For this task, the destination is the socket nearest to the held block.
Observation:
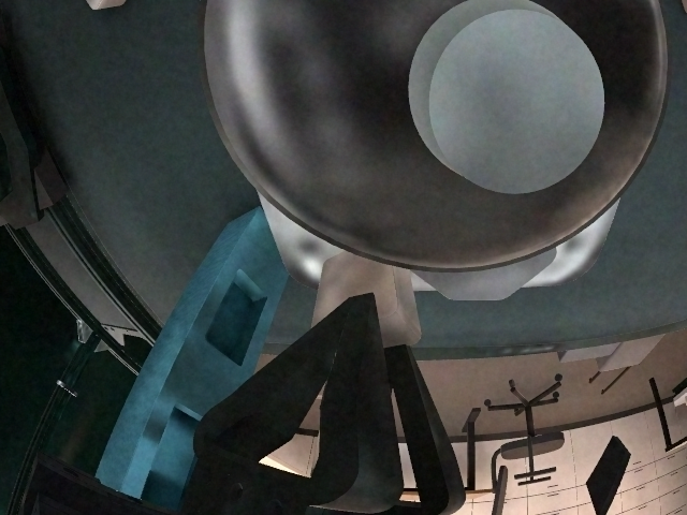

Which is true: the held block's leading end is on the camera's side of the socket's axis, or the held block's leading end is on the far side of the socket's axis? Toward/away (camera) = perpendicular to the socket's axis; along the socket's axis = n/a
far side

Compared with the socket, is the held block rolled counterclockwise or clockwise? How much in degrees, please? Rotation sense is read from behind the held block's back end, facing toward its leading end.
2° counterclockwise

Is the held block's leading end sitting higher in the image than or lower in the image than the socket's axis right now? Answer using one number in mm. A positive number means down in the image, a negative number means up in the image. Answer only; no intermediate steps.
+6.6

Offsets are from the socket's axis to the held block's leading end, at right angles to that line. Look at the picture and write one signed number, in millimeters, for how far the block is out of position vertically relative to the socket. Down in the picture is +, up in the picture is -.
+6.6 mm

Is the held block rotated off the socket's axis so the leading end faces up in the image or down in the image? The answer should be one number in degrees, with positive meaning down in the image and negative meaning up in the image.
+4

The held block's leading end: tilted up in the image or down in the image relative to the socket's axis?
down

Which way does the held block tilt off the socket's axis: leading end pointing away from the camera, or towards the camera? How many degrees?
0°

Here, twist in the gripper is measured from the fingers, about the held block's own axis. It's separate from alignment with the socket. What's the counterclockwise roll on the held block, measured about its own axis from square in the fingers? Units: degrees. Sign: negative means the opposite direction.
+1
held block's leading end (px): (330,307)
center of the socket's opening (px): (239,315)
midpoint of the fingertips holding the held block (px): (381,314)
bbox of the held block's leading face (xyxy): [307, 260, 347, 357]
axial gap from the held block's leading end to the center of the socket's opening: 44.6 mm
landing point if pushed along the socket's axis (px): (259,324)
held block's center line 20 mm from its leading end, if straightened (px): (370,296)
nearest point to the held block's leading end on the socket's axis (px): (311,296)
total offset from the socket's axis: 14.0 mm
